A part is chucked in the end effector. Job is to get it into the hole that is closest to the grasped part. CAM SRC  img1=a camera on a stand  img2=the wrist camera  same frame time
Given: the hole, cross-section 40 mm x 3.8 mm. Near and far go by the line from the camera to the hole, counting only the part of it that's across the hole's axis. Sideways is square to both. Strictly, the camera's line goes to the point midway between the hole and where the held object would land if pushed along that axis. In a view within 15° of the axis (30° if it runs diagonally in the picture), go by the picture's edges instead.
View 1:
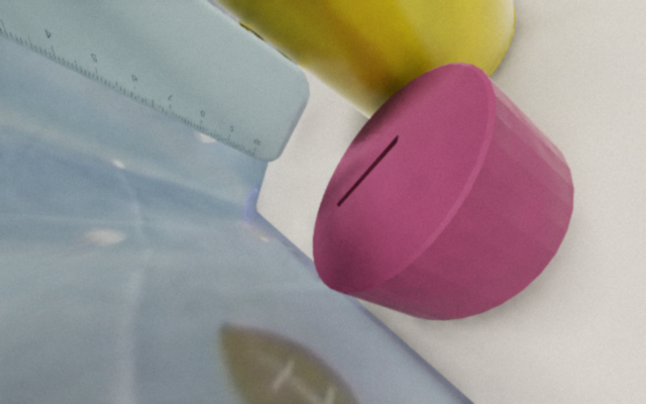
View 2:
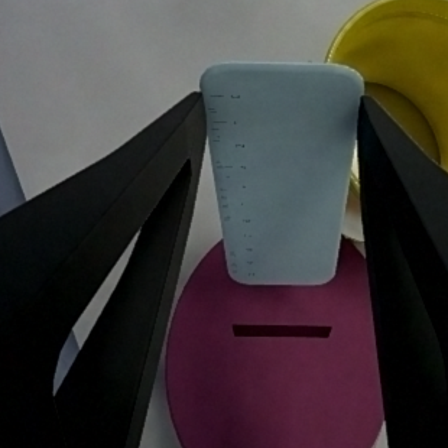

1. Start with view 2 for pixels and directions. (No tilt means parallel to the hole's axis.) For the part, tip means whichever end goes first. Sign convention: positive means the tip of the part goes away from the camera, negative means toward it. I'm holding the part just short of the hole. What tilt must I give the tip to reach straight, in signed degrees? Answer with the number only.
-3.3
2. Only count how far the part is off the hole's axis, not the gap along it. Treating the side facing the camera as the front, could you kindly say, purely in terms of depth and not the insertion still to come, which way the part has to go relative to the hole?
Toward the front
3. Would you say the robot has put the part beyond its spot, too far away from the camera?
Yes
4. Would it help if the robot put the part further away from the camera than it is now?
No
